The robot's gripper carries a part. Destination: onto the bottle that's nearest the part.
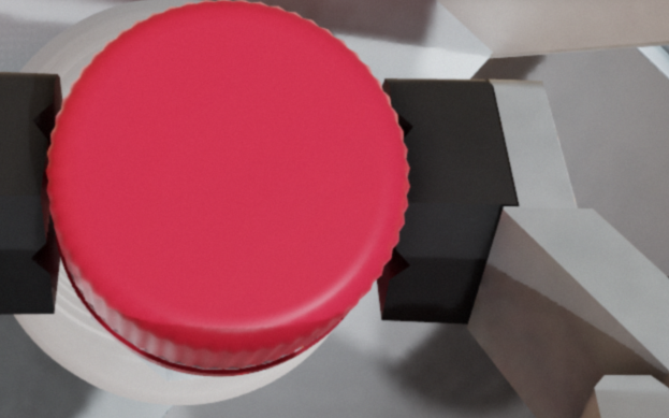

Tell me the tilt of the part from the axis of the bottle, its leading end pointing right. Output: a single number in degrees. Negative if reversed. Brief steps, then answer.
Leading end at [216, 213]
20 mm back along its center line: [228, 168]
If it were straight, that would be at [233, 238]
The difference has a component of 4.0 px left
At about 11.98 px/mm, that's 4.0 / 11.98 = 0.3 mm
Its tail end leans asin(0.3 / 20) = 1° that way, so its leading end points right
Answer: 1

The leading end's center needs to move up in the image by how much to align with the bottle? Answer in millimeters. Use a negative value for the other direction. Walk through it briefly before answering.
Leading end at [216, 213], bottle at [205, 258]
Gap along the axis ≈ 4.3 mm
Pushed straight on, it lands at [213, 209]
Its miss has a component of 48.4 px up in the image
Scale that way ≈ 9.78 px/mm
Offset = 48.4 / 9.78 = 4.9 mm
Answer: -4.9

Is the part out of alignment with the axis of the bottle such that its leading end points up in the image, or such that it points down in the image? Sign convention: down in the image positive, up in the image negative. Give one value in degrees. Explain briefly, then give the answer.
Leading end at [216, 213]
20 mm back along its center line: [228, 168]
If it were straight, that would be at [233, 238]
The difference has a component of 69.1 px up in the image
At about 12.0 px/mm, that's 69.1 / 12.0 = 5.8 mm
Its tail end leans asin(5.8 / 20) = 17° that way, so its leading end points down in the image
Answer: 17
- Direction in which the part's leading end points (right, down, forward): [-0.02, 0.27, 0.96]
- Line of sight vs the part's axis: 11°
